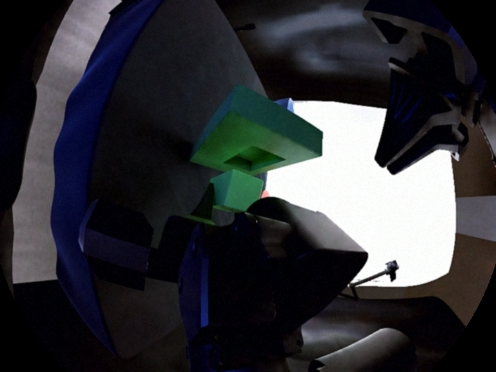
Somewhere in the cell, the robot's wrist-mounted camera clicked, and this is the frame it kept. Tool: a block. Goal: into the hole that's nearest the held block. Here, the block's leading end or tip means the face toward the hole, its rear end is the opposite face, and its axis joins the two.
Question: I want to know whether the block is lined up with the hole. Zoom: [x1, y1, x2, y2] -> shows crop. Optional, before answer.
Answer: [180, 120, 340, 280]
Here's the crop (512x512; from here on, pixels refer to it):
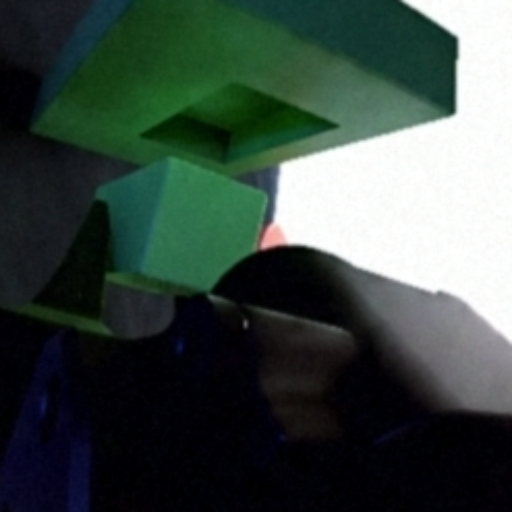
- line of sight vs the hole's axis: 71°
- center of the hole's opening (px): [228, 131]
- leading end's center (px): [171, 189]
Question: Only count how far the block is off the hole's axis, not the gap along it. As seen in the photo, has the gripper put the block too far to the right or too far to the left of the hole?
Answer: It has put it too far to the left.
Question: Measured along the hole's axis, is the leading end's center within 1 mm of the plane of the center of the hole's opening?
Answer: no
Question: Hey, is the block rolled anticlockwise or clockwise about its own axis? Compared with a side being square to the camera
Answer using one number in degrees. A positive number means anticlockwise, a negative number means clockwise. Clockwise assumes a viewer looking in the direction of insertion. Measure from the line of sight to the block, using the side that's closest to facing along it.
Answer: -21
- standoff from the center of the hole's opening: 21 mm
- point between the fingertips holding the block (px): [137, 225]
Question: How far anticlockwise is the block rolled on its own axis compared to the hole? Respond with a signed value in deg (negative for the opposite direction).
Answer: 0
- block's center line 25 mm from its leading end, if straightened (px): [154, 274]
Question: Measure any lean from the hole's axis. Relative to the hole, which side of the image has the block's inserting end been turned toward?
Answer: Right
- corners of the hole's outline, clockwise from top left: [137, 136], [233, 80], [342, 126], [224, 164]
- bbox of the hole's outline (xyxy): [137, 80, 342, 164]
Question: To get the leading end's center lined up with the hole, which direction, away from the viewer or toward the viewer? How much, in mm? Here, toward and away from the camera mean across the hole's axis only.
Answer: 0 mm
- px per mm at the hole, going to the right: 3.3
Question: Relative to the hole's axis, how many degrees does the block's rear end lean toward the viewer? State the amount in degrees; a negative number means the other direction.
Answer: 1
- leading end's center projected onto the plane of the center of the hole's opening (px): [186, 122]
